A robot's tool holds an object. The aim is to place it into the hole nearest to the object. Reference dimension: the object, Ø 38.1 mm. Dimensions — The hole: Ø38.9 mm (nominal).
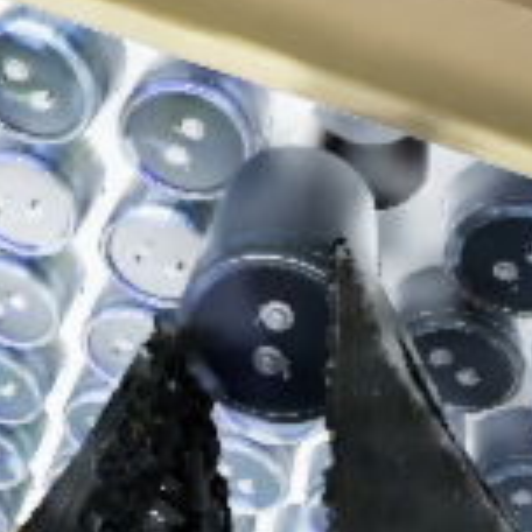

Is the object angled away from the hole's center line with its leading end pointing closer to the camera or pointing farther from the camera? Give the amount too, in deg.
12.8° farther
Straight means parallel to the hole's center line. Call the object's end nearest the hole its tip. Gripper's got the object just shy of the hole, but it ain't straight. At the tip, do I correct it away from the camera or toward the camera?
Toward
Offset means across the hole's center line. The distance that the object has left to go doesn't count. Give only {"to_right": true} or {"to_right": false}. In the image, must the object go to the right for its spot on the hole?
{"to_right": true}
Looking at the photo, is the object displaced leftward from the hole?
Yes
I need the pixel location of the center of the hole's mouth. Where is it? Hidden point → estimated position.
[359, 157]
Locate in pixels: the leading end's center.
[297, 214]
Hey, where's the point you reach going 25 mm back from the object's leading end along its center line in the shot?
[286, 269]
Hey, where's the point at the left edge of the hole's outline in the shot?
[289, 143]
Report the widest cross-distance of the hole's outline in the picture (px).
144
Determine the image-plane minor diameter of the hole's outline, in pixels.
114
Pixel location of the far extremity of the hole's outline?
[348, 211]
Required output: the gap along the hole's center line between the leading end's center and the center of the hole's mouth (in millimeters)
27
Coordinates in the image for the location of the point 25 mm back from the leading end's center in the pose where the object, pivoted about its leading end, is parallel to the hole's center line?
[281, 288]
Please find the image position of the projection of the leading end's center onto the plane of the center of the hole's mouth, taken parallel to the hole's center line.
[312, 149]
